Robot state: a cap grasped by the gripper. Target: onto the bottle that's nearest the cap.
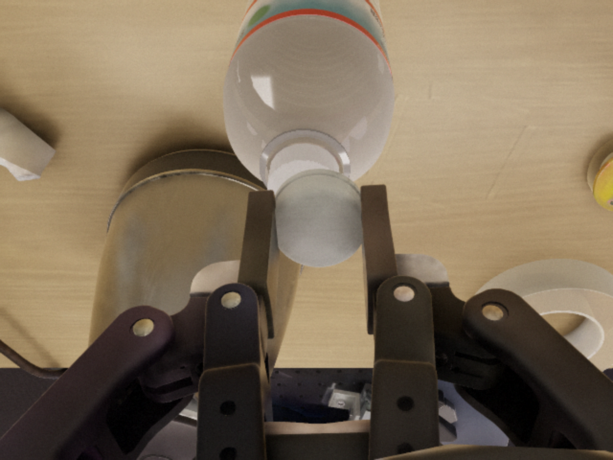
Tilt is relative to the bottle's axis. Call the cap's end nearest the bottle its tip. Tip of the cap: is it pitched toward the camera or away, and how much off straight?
Away, 9°
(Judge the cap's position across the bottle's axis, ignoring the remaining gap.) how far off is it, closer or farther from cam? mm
farther, 2.8 mm
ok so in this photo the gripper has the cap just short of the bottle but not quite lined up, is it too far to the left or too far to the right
too far to the right
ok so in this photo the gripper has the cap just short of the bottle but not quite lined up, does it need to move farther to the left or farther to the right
farther to the left
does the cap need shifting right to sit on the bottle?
no
